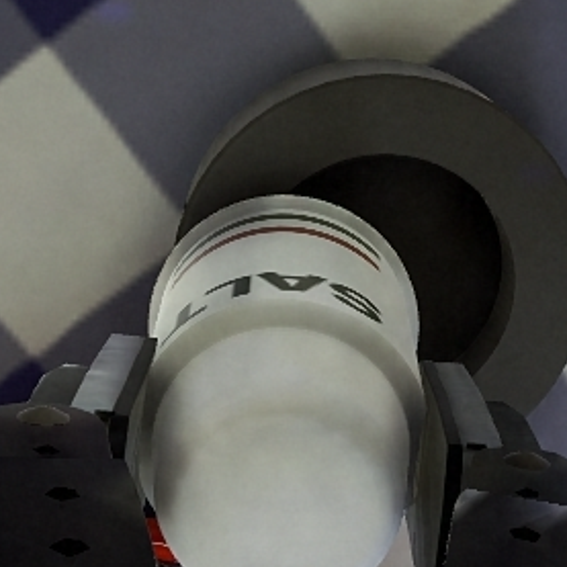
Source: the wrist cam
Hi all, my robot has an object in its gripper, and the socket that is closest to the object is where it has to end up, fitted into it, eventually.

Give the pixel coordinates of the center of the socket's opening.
(381, 288)
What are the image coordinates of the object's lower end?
(283, 325)
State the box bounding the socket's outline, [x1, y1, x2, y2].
[247, 154, 515, 413]
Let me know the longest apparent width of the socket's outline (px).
270
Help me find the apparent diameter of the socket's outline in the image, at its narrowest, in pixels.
257
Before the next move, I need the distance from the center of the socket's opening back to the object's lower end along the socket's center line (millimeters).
3.2
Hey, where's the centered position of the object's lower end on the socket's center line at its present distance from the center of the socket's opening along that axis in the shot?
(382, 293)
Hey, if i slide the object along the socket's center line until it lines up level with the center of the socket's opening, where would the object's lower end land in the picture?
(283, 319)
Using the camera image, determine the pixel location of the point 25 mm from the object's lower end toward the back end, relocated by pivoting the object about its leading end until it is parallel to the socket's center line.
(286, 374)
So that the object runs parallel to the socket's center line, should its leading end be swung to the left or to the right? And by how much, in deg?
1 degree left
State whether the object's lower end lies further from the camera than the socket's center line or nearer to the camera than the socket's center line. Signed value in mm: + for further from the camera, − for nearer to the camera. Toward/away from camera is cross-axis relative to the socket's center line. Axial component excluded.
2.1
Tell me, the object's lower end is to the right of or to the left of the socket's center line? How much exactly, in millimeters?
17.4 mm left
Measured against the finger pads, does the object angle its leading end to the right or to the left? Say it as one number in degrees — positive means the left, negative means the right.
0
